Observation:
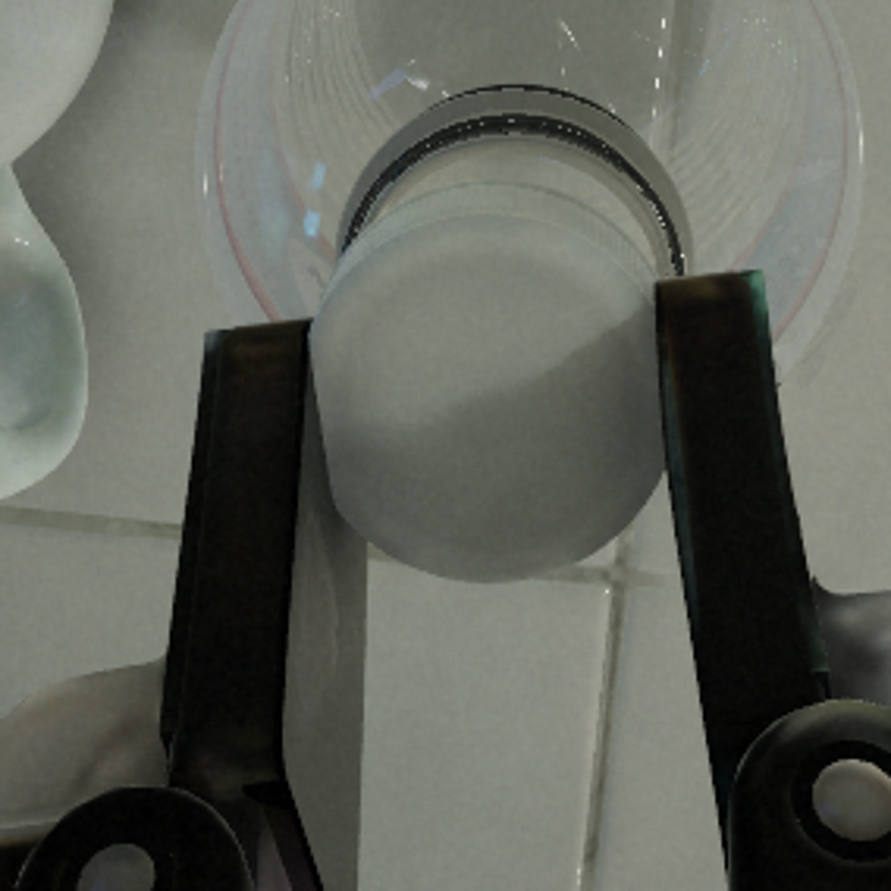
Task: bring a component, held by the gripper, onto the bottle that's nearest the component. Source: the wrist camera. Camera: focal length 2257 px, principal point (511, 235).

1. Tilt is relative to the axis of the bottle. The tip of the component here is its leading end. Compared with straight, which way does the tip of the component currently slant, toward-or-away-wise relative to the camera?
Away from the camera

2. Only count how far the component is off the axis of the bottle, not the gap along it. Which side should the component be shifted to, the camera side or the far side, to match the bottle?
The camera side, 3.1 mm.

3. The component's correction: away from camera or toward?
Toward the camera.

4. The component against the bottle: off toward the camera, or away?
away
